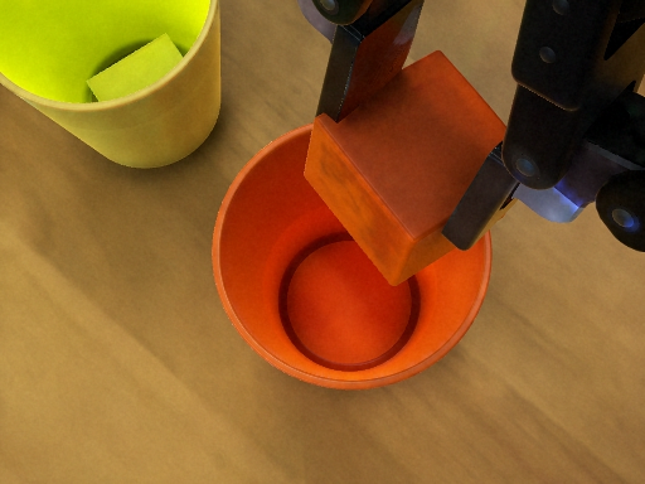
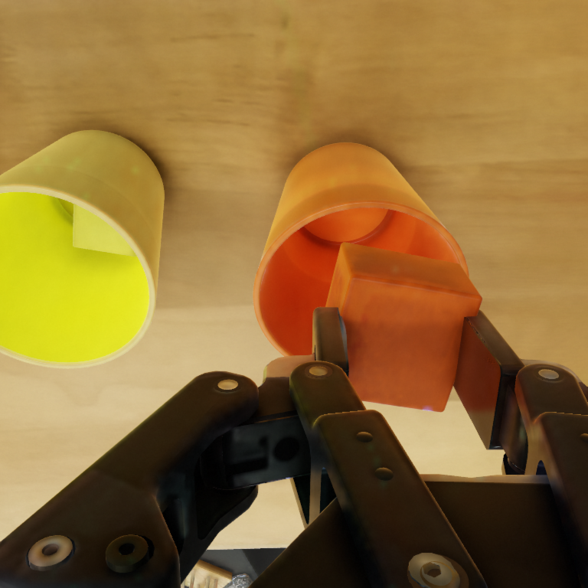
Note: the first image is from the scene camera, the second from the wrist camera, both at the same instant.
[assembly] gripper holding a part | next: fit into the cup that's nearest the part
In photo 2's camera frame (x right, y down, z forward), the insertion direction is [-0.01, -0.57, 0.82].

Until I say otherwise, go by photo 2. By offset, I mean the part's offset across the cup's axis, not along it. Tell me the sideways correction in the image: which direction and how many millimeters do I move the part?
Left, 7.7 mm
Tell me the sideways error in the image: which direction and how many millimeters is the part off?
Right, 7.7 mm
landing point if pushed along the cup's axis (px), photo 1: (397, 222)
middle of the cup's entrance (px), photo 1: (351, 248)
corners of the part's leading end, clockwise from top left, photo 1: (301, 175), (413, 109), (504, 216), (392, 292)
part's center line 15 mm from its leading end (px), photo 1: (416, 167)
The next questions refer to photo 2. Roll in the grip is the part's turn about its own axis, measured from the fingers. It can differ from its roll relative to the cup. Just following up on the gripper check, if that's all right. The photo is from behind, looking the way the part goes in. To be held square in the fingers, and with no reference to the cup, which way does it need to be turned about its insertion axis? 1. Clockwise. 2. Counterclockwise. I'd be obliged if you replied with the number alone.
2
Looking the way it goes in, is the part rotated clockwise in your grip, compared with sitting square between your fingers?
Yes
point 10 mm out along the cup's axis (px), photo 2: (363, 315)
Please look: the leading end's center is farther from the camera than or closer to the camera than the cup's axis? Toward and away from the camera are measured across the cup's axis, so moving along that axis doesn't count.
closer
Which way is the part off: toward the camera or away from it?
Toward the camera, 12.6 mm.
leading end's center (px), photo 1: (403, 196)
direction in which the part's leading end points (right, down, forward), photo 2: [0.00, -0.38, 0.93]
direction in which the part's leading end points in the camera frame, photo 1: [-0.12, 0.41, 0.91]
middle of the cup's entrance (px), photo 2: (360, 299)
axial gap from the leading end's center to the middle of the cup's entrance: 24.1 mm
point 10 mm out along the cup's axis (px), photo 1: (352, 238)
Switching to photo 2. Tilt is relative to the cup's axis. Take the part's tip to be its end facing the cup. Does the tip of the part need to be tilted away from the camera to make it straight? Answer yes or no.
no
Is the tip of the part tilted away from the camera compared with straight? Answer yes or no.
yes
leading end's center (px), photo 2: (386, 306)
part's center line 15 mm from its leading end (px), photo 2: (393, 327)
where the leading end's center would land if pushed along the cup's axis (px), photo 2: (376, 265)
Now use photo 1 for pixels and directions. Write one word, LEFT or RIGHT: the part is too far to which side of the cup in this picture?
RIGHT
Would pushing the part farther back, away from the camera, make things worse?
Yes
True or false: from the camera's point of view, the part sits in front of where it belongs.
False
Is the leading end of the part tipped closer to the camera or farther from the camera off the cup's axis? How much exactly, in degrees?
11° closer
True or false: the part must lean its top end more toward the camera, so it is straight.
True
